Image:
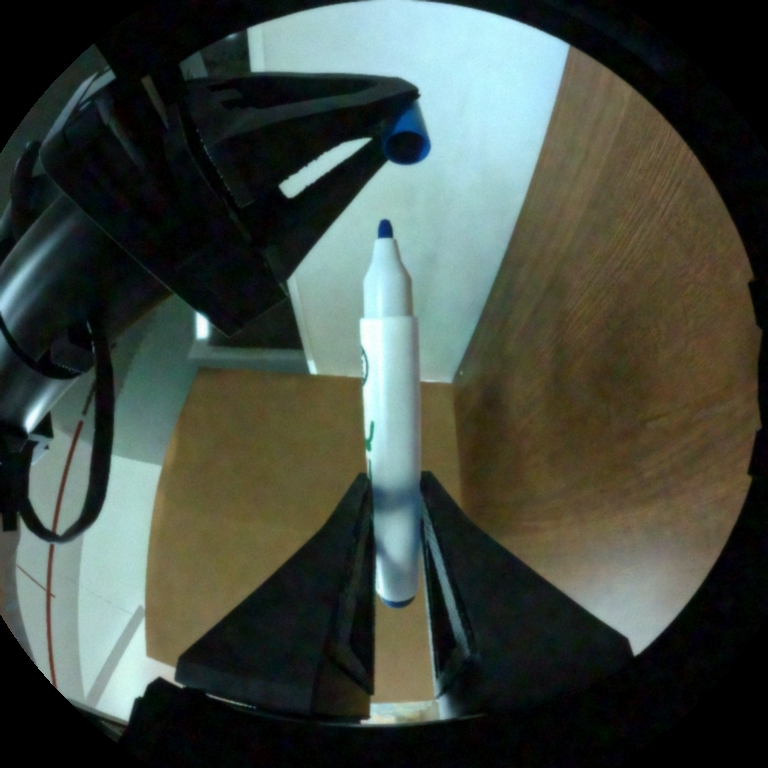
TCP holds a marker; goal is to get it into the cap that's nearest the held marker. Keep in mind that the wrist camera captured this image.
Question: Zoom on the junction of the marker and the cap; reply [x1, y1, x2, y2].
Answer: [270, 60, 520, 310]
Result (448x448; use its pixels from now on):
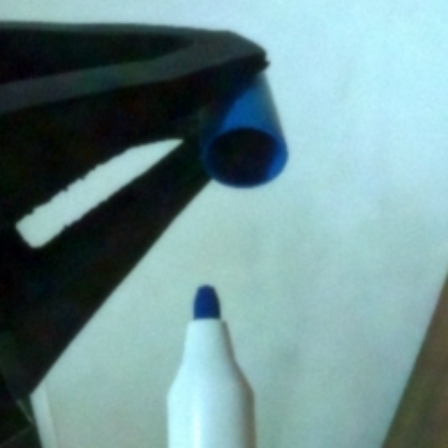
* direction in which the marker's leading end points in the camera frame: [-0.04, -0.98, -0.18]

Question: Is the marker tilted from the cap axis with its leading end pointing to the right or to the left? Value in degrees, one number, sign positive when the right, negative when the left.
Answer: 2

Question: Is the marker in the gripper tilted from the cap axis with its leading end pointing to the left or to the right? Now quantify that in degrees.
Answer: 2° right
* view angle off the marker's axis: 70°
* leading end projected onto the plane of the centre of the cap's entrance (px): (200, 176)

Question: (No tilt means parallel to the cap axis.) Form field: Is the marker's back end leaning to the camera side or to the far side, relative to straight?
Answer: The back end leans 22° to the far side.
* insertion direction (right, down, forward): [-0.03, -0.98, 0.20]
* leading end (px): (205, 284)

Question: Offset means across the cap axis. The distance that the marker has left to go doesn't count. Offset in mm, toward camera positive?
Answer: -3.8 mm
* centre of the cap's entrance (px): (244, 157)
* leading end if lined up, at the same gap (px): (259, 264)
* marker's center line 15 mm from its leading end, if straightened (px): (209, 363)
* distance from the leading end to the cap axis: 9.0 mm
